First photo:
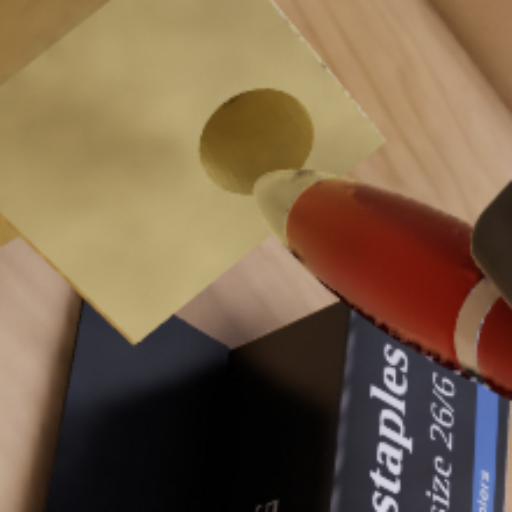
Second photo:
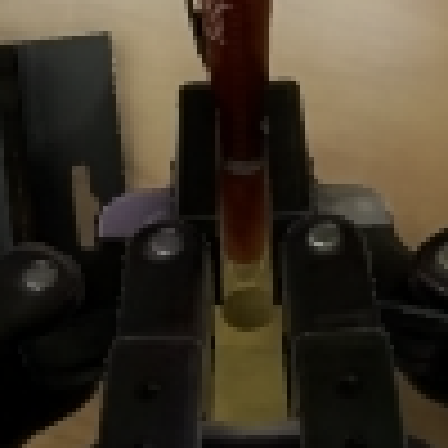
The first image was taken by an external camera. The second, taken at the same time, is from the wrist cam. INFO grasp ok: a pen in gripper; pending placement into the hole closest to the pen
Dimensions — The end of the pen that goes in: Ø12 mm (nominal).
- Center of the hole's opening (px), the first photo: (257, 142)
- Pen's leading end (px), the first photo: (267, 188)
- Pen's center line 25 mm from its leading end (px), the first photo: (369, 246)
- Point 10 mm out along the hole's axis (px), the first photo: (281, 178)
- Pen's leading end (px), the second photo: (246, 278)
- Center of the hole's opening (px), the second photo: (249, 308)
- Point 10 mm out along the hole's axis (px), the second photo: (247, 281)
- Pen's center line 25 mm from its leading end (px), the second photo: (244, 223)
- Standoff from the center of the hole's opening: 9 mm
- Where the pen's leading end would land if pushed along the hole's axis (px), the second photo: (248, 302)
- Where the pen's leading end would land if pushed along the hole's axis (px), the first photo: (246, 156)

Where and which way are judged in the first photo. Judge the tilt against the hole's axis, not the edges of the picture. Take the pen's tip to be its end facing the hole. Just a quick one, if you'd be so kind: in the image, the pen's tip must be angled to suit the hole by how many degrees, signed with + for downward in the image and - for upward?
-10°

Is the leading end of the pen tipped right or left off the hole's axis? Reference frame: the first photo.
Left

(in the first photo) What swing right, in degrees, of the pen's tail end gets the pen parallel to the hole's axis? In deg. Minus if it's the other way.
-10

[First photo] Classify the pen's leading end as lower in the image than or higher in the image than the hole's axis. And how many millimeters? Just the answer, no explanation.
2 mm lower

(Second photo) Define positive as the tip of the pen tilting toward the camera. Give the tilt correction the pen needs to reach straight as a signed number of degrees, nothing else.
14

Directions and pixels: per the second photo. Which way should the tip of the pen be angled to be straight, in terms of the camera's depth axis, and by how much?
Toward the camera, 14°
